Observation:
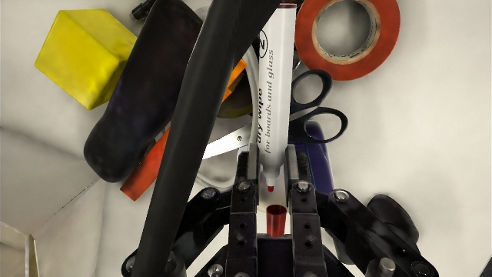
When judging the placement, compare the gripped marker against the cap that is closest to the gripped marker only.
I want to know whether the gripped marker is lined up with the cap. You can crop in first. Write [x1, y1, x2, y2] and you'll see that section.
[210, 130, 310, 230]
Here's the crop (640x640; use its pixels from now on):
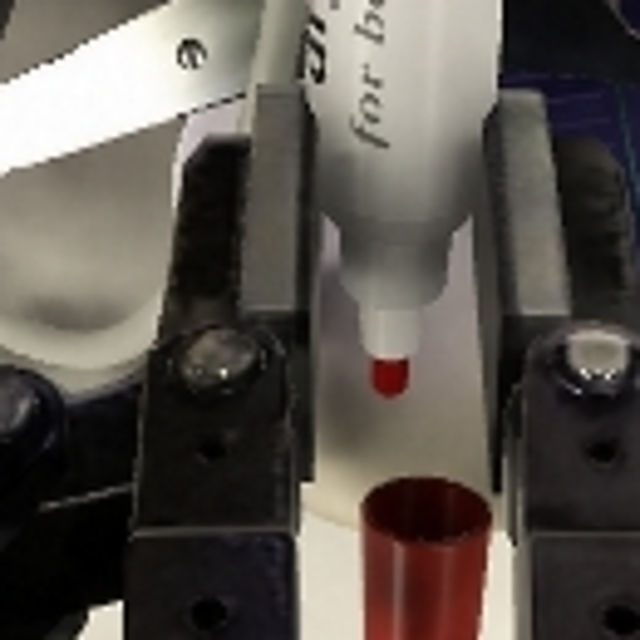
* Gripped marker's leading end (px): x=388, y=392
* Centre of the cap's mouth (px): x=426, y=509
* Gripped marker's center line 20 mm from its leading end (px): x=395, y=233
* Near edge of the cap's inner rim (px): x=426, y=539
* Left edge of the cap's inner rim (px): x=370, y=505
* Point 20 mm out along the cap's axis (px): x=433, y=349
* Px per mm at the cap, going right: 8.9
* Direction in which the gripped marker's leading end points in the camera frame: [0.00, 0.90, 0.43]
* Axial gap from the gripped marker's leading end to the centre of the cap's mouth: 17 mm
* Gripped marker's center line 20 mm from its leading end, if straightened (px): x=394, y=222
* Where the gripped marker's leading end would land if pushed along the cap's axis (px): x=384, y=525
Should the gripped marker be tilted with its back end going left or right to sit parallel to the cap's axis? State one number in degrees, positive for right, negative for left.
0
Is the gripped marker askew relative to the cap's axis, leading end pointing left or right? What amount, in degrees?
0 degrees
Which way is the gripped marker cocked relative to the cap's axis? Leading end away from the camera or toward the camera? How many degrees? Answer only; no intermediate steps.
7 degrees away
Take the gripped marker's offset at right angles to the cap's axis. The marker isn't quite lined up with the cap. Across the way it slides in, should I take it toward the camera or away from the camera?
away
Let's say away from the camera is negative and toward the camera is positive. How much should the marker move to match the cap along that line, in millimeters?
-4 mm
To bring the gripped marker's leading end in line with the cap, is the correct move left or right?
Right
